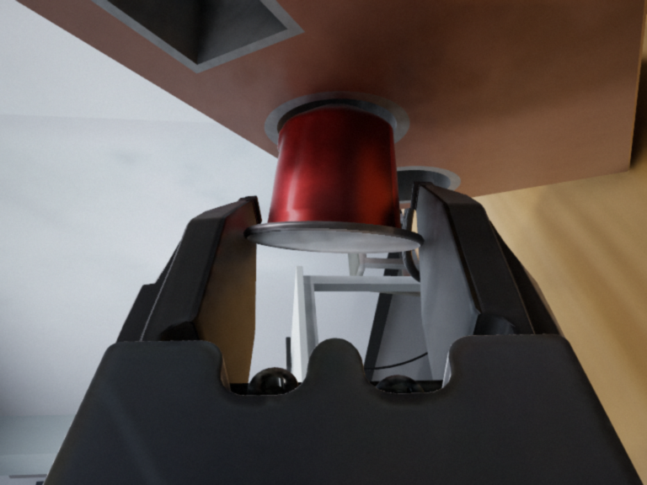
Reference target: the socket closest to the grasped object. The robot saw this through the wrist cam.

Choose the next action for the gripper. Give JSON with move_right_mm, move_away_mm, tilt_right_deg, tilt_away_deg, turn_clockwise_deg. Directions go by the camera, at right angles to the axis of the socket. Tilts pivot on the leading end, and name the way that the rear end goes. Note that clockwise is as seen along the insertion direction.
{"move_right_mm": -0.5, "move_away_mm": 10.9, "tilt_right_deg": 4, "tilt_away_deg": -6, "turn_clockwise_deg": 0}

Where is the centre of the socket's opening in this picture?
(336, 129)

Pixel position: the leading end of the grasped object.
(338, 114)

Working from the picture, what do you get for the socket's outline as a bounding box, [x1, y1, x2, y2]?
[277, 98, 396, 153]

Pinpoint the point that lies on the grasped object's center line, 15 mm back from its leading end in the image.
(335, 182)

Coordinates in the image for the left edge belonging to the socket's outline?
(277, 131)

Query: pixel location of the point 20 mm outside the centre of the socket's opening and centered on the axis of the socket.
(338, 210)

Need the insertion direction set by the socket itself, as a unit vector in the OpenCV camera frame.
[-0.01, -0.97, 0.24]

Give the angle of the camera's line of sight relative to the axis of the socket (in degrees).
64

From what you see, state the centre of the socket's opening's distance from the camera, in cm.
12.0 cm

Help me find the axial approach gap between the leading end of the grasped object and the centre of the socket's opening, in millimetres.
1.8

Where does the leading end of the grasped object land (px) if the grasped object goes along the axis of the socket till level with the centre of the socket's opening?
(338, 106)

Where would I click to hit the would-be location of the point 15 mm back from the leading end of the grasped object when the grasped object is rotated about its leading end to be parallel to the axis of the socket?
(340, 179)

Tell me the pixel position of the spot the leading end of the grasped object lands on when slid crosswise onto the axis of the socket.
(336, 136)
